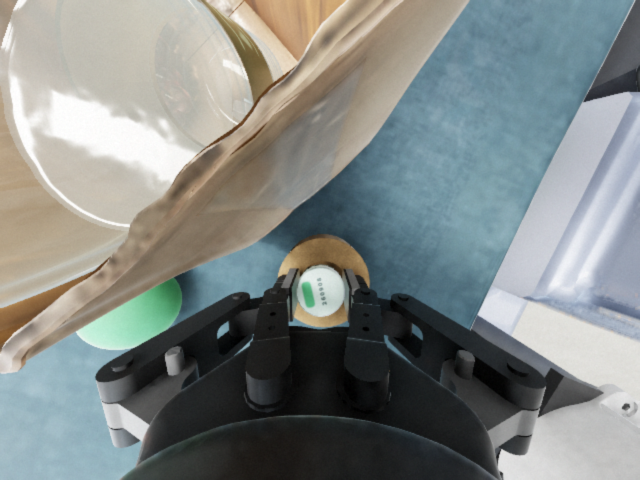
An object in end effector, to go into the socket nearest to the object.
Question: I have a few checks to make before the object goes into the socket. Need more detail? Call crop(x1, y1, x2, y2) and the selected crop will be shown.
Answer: crop(280, 230, 380, 330)
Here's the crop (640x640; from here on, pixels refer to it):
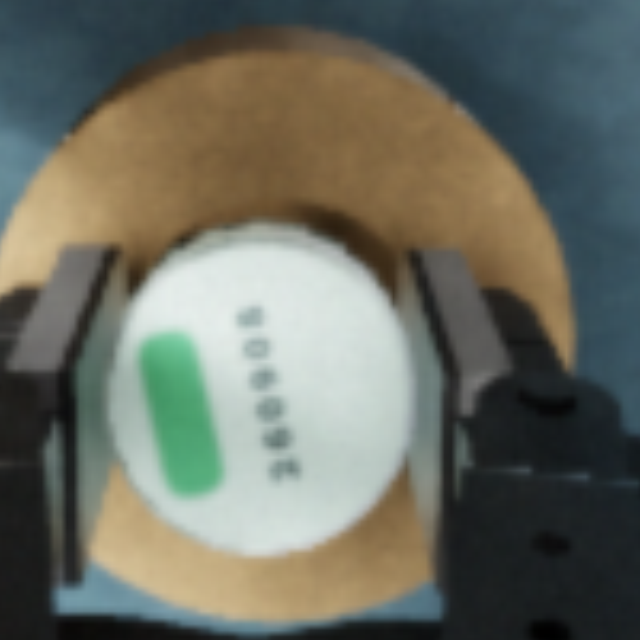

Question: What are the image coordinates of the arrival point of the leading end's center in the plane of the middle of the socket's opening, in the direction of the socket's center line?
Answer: [261, 344]

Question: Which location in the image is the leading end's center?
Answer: [261, 364]

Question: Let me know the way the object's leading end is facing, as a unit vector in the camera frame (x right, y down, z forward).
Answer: [0.02, 0.07, 1.00]

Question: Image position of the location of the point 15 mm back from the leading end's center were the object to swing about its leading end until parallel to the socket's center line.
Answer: [263, 414]

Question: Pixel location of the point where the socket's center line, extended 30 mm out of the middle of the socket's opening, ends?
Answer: [286, 447]

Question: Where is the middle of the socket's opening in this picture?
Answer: [279, 346]

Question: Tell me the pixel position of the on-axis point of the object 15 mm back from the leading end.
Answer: [259, 387]

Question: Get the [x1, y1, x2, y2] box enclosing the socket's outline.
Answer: [129, 200, 428, 488]

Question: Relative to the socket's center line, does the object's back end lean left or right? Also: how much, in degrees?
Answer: 1° left

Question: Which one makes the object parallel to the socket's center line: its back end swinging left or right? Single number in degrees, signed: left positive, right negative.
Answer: -1

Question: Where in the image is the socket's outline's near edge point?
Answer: [271, 200]

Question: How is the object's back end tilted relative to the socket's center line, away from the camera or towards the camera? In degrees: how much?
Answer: 11° towards

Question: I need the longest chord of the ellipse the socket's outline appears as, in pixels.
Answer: 299

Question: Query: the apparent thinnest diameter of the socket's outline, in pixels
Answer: 287
